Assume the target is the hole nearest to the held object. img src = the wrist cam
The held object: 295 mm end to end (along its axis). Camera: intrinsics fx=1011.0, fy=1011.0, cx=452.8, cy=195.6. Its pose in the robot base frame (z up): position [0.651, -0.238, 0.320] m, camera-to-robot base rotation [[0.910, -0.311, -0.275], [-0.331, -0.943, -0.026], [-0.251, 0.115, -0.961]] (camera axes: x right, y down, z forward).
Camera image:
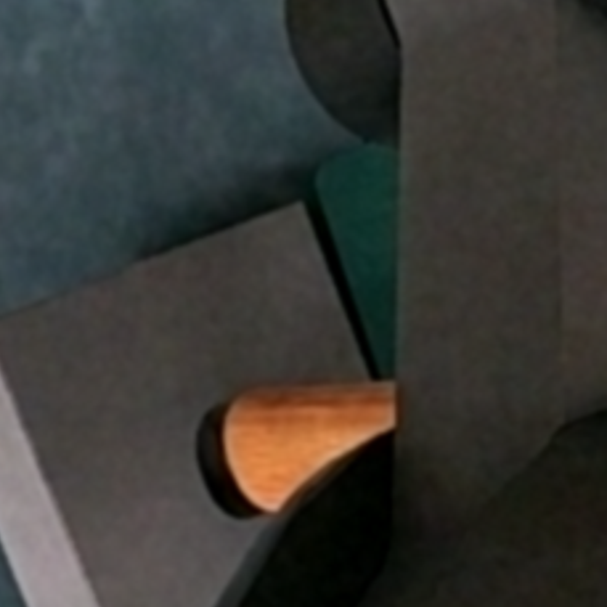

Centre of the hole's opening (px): (238, 459)

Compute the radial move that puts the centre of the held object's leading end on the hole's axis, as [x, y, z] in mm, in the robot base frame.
[0.7, -3.0, -1.2]

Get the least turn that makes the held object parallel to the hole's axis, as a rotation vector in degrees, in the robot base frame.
[0, -1, 1]
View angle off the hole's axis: 30°

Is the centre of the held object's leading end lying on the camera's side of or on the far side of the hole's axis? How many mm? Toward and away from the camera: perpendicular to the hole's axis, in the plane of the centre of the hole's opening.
2 mm to the camera's side

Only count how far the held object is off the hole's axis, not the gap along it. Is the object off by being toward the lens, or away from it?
Toward the lens, 2 mm.

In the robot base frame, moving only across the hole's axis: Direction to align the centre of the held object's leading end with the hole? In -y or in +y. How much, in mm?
3 mm -y
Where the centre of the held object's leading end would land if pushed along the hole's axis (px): (229, 450)
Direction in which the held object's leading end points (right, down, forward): [-0.67, 0.20, 0.71]
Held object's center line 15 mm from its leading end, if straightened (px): (297, 447)
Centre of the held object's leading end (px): (262, 449)
